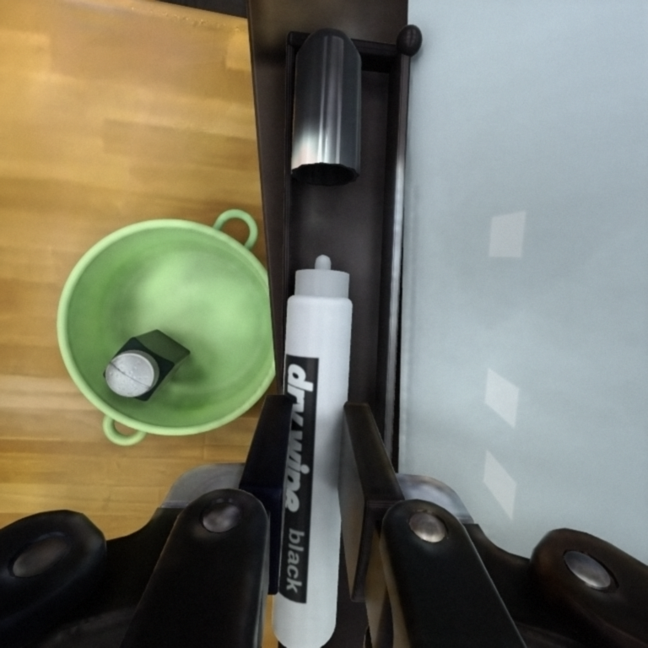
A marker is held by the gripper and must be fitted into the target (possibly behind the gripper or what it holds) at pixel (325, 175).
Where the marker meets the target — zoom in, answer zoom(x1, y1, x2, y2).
zoom(170, 120, 510, 460)
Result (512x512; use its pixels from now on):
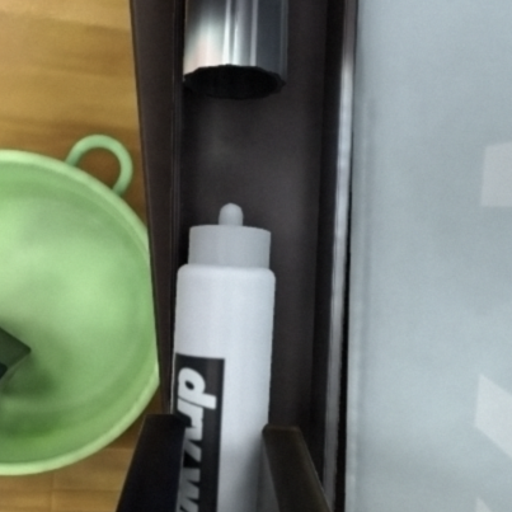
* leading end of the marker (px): (231, 203)
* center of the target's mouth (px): (234, 83)
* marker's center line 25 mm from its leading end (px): (224, 342)
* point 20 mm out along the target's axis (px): (230, 197)
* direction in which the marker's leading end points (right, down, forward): [0.05, -1.00, -0.01]
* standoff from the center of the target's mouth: 2.12 cm
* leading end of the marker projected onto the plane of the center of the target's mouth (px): (235, 80)
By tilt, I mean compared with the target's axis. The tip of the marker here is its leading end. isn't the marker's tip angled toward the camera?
no
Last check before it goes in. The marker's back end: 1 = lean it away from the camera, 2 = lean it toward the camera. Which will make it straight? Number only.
1
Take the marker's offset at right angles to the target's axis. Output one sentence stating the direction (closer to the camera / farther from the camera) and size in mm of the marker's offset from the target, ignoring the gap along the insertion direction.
The marker is 1.8 mm closer to the camera.
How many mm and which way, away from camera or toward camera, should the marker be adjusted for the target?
1.8 mm away from the camera.
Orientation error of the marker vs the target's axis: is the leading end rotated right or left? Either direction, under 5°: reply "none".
none
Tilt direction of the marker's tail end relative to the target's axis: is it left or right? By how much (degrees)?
1° left
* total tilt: 5°
